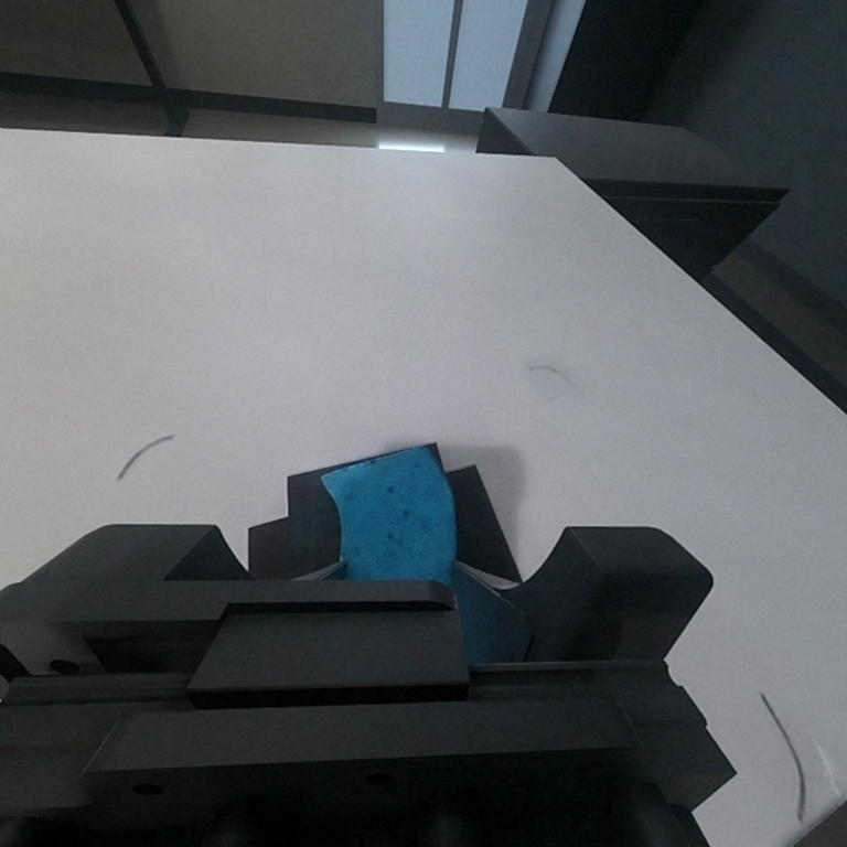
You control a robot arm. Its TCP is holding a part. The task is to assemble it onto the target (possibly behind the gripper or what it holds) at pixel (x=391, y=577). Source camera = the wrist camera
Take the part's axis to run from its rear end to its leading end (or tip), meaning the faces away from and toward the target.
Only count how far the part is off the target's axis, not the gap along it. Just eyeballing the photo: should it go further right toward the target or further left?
It should go further left.
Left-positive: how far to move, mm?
3 mm
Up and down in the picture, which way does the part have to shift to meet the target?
Down
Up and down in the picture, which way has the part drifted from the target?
Up
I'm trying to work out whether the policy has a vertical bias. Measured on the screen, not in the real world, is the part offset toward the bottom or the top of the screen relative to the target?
Top
